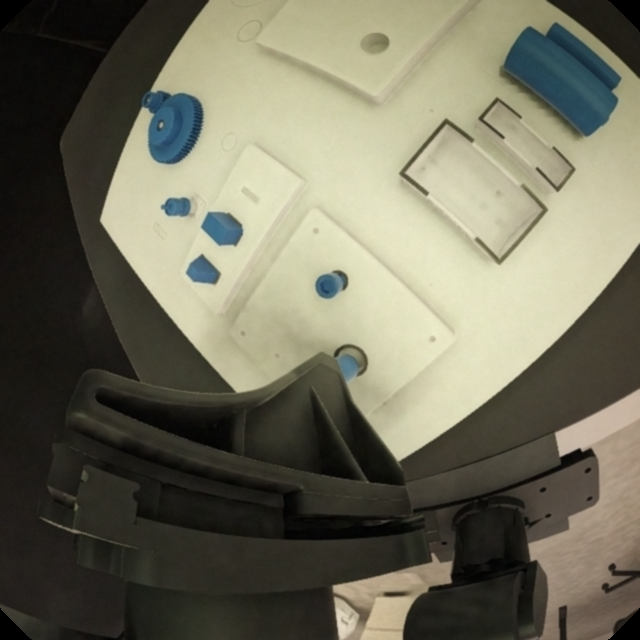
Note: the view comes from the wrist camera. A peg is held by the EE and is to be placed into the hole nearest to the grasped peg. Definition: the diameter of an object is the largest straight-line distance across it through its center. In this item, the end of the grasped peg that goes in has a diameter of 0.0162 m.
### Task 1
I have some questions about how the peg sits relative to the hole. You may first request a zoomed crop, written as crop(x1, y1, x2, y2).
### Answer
crop(290, 290, 390, 390)
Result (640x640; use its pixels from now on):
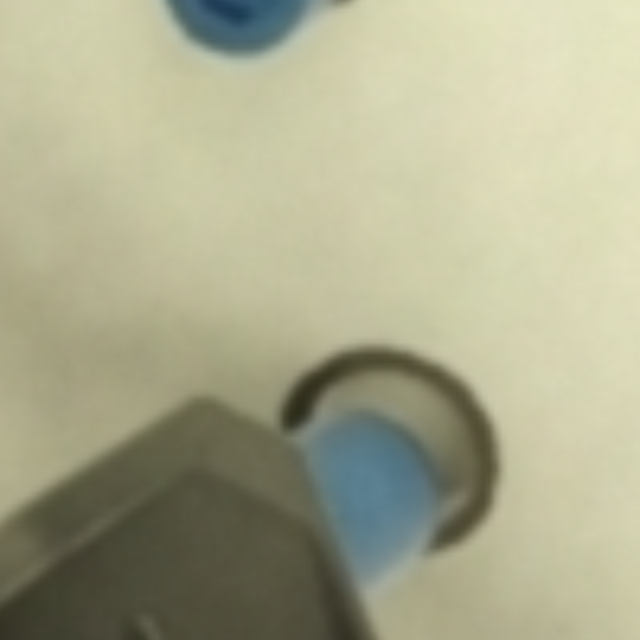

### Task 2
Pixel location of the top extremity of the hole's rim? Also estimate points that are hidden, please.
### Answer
(392, 371)

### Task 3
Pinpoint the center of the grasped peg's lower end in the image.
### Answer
(363, 491)

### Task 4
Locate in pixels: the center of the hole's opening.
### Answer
(389, 454)

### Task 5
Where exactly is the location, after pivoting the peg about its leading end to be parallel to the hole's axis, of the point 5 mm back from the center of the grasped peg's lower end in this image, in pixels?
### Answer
(346, 514)

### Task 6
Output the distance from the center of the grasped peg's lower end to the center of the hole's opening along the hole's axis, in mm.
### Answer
5.3 mm

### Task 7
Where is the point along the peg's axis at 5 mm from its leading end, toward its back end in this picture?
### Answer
(341, 506)

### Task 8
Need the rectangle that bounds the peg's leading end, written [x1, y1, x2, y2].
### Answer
[285, 408, 443, 573]

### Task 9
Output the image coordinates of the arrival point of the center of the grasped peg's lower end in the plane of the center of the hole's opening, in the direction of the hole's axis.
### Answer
(380, 469)

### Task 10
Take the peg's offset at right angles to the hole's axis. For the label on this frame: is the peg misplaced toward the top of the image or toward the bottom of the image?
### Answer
Bottom

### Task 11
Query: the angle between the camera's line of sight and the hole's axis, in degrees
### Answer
29.3°

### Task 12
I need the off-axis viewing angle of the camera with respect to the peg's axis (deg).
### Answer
28.2°
